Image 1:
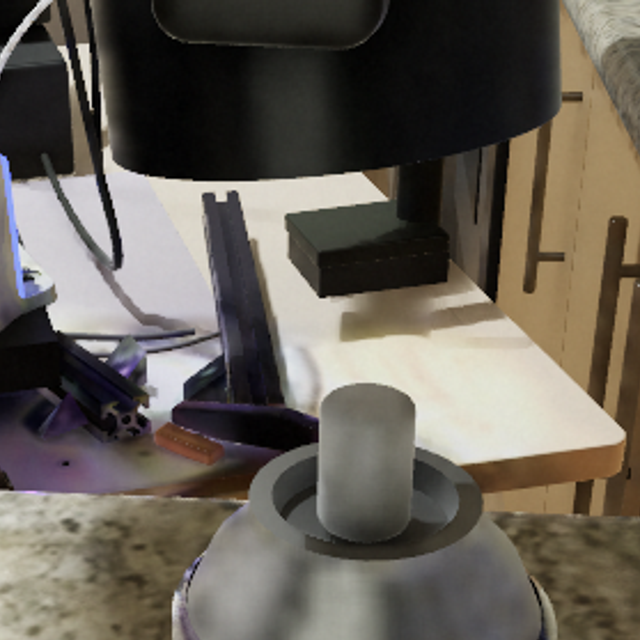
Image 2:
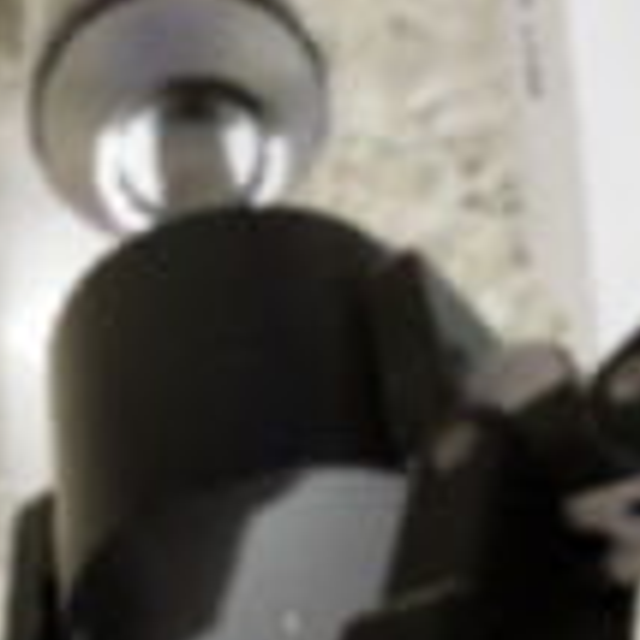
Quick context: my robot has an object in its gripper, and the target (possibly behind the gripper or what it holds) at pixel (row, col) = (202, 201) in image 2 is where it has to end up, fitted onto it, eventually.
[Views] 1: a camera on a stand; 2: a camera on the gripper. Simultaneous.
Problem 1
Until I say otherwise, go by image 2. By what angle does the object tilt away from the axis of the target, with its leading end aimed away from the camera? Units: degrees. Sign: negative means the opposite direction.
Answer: -8
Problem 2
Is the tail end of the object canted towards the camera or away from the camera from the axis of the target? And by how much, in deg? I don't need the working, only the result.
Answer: away, 8°
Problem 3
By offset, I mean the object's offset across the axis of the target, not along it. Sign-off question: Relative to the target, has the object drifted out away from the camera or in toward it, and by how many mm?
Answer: Out away from the camera, 6.8 mm
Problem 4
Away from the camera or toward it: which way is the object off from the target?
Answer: away
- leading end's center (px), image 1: [330, 127]
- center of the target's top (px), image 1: [368, 400]
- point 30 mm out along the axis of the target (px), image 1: [377, 168]
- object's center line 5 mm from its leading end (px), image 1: [326, 84]
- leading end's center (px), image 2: [239, 357]
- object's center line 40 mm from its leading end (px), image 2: [283, 577]
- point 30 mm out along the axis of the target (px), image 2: [225, 301]
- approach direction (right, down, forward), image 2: [-0.14, -0.30, 0.94]
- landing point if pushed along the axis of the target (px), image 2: [210, 240]
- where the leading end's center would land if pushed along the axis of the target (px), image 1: [324, 384]
